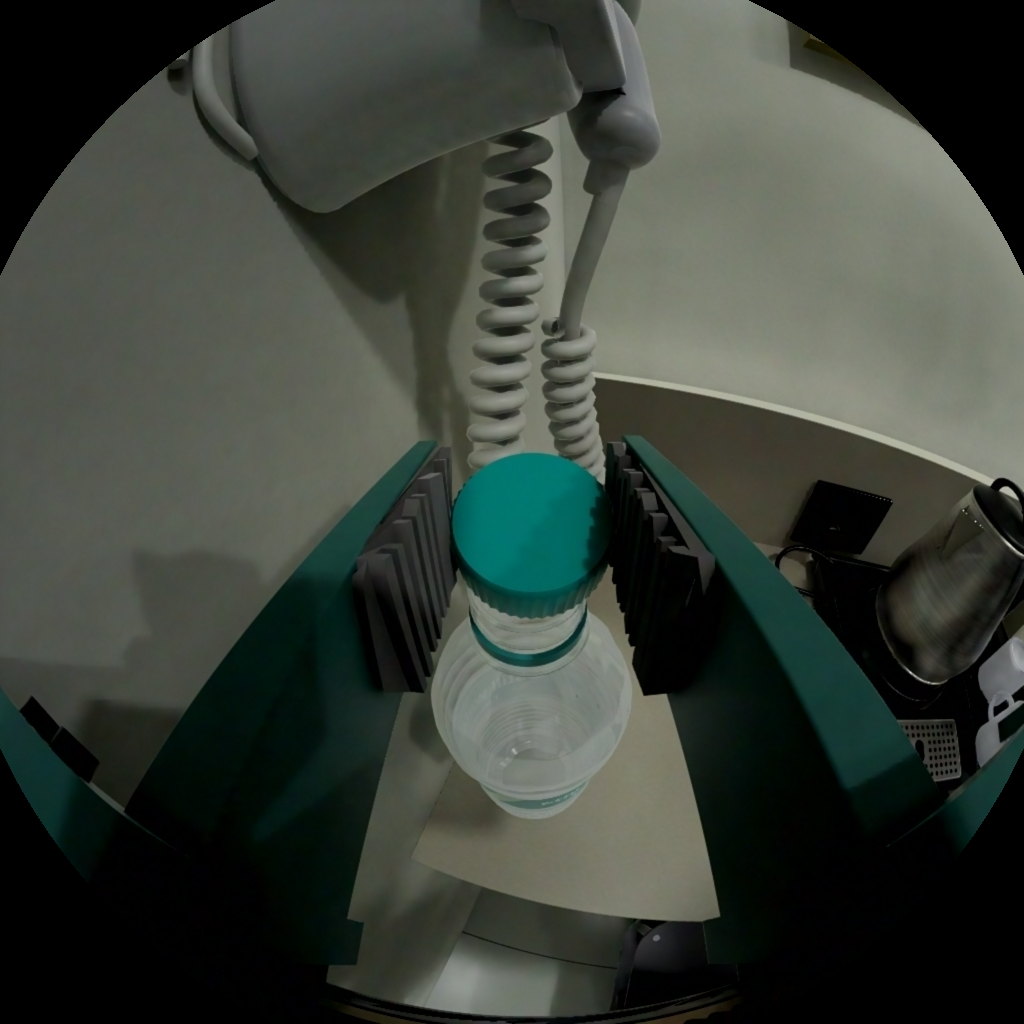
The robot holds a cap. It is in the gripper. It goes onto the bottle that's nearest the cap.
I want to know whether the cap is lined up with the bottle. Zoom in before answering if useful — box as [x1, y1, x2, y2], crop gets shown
[420, 440, 640, 660]
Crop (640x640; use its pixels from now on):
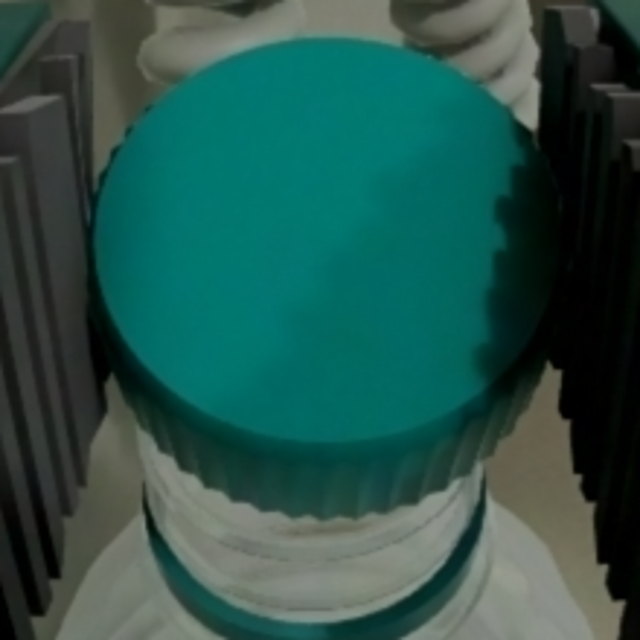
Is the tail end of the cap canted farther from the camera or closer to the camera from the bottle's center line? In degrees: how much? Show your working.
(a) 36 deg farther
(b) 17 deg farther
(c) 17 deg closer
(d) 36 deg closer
Leading end at (328, 304)
10 mm back along its center line: (327, 234)
If it were straight, that would be at (325, 198)
The difference has a component of 30.9 px closer to the camera
At about 10.38 px/mm, that's 30.9 / 10.38 = 3.0 mm
Its tail end leans asin(3.0 / 10) = 17° that way, so its leading end points farther from the camera
=> c
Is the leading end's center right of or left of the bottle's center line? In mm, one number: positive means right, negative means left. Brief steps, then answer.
Leading end at (328, 304), bottle at (310, 404)
Gap along the axis ≈ 11.9 mm
Pushed straight on, it lands at (330, 408)
Its miss has a component of 20.5 px right
Scale that way ≈ 12.66 px/mm
Offset = 20.5 / 12.66 = 1.6 mm
=> 1.6
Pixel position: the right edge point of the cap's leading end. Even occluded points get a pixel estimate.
(548, 294)
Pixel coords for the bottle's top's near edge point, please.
(314, 556)
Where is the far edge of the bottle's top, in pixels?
(306, 279)
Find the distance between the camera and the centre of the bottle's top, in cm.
9.0 cm
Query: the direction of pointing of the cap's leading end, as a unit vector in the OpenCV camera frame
[0.05, 0.52, 0.85]
